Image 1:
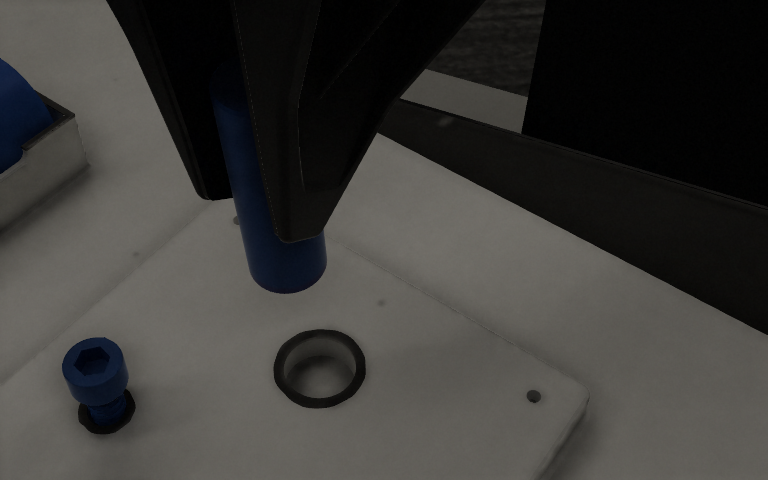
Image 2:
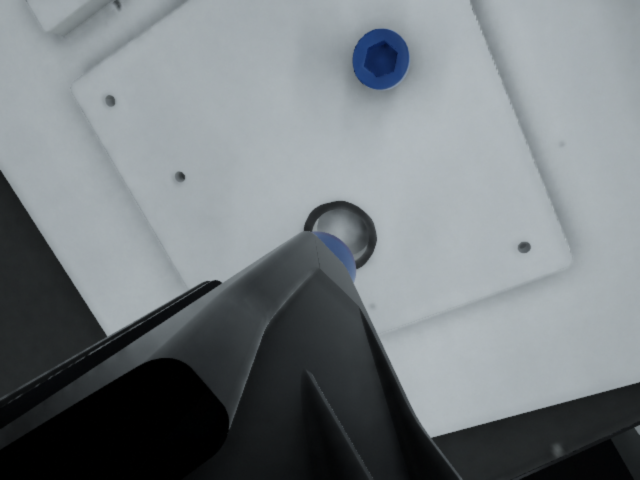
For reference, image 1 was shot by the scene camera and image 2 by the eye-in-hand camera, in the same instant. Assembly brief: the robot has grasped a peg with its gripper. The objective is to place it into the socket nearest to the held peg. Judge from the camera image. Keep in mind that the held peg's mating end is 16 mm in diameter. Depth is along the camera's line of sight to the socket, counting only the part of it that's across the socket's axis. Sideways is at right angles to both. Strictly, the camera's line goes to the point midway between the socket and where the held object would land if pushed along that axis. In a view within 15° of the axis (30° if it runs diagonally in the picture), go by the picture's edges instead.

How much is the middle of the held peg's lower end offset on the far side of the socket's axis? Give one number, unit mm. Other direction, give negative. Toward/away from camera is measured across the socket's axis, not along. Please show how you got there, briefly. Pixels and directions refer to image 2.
Image 2: leading end at [318, 268], socket at [339, 237]
Image 1: leading end at [288, 262], socket at [319, 366]
Let g be the gap along the axis, d the offset away from image 2's camera, and s the offset to the right in image 2
s ≈ -0.8 mm
In image 2 it looks 7.8 mm out along the axis: 0.33 g + 0.94 d + 0.01 s = 7.8
In image 1 it looks 21.3 mm out along the axis: 0.54 g - 0.06 d + 0.84 s = 21.3
Solving: g = 40.0 mm, d = -5.8 mm
Answer: -5.8
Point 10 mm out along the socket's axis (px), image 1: [318, 342]
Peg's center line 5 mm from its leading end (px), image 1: [285, 248]
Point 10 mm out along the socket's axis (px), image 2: [334, 247]
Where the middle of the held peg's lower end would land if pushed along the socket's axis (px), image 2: [346, 219]
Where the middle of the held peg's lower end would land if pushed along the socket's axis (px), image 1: [295, 369]
